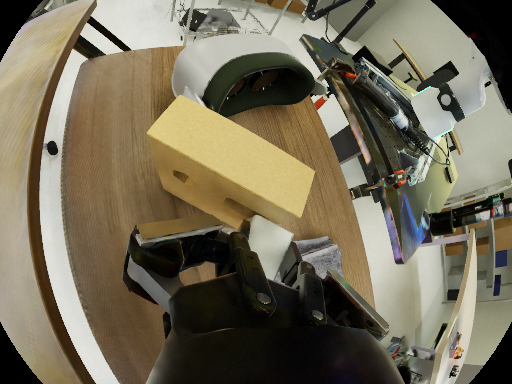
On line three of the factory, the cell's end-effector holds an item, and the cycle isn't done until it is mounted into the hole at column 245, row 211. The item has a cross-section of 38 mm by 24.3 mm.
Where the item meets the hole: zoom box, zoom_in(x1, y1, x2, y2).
zoom_in(190, 140, 340, 290)
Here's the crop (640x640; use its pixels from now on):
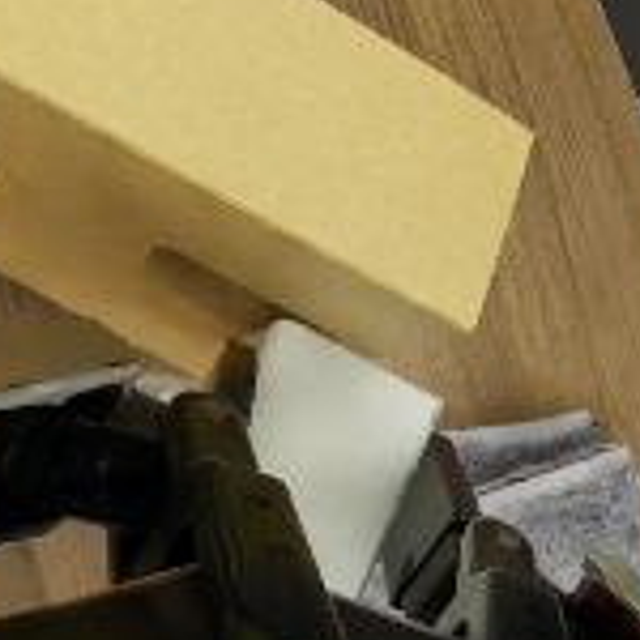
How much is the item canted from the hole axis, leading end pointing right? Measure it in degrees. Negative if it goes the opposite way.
1
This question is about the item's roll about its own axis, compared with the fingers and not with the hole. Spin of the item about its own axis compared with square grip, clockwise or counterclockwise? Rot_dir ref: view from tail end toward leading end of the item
clockwise
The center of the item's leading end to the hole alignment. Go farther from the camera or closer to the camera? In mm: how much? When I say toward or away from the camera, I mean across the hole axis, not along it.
Can't tell exactly from this view: somewhere between 15.0 mm closer and 3.0 mm closer. I'd look again from closer, or from another side.
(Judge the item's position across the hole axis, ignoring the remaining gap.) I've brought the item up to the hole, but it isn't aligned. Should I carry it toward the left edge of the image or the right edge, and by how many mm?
The left edge, 25.4 mm
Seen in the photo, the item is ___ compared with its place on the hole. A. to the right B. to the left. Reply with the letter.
A
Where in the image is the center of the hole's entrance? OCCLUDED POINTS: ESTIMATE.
[234, 304]
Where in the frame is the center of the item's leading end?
[348, 362]
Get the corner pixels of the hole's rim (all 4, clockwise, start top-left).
[159, 241], [346, 340], [297, 357], [133, 272]
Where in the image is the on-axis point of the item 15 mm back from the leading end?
[320, 429]
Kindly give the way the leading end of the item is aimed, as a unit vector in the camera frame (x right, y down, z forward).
[0.39, -0.84, 0.37]
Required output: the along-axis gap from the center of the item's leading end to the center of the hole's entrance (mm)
0.2
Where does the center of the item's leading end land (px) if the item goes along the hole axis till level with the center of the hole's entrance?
[348, 361]
